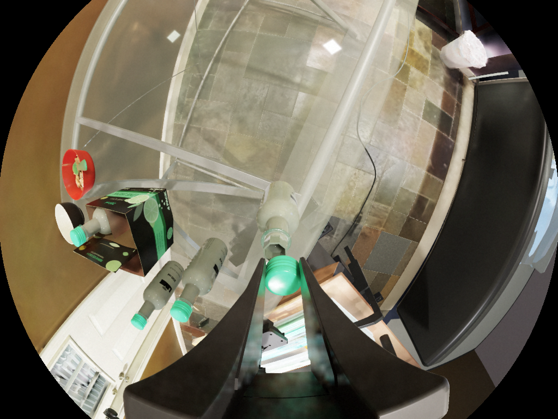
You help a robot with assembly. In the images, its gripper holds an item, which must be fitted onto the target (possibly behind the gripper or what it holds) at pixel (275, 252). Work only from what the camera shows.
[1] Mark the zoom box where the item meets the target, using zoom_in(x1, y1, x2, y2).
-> zoom_in(240, 220, 340, 320)
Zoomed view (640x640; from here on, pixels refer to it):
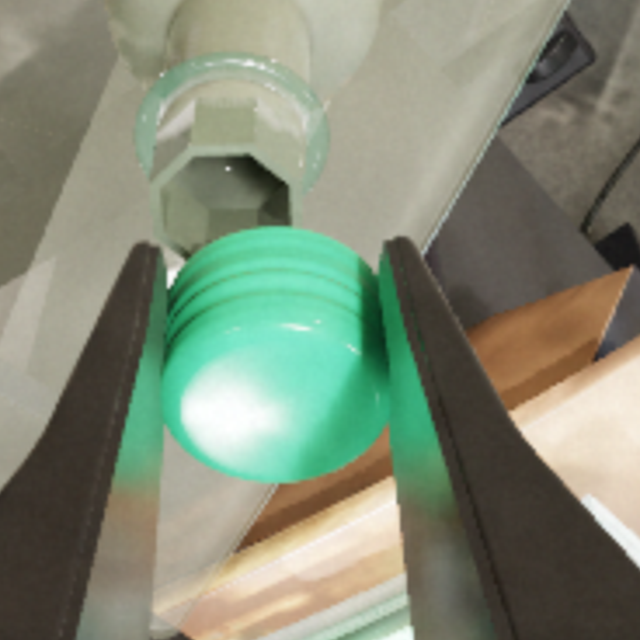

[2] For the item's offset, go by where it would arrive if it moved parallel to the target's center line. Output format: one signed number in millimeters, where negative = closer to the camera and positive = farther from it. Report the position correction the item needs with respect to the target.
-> -4

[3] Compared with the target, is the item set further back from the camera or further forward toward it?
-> Further back

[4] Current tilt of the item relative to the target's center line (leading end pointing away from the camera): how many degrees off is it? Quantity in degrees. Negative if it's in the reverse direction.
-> -1

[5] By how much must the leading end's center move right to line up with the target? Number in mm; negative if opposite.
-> -6
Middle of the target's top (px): [226, 209]
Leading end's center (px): [275, 314]
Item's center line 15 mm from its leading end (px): [276, 402]
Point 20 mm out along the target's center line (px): [218, 307]
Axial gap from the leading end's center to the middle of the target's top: 15 mm
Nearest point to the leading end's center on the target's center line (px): [220, 282]
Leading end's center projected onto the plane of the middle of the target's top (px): [276, 240]
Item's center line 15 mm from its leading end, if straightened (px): [274, 400]
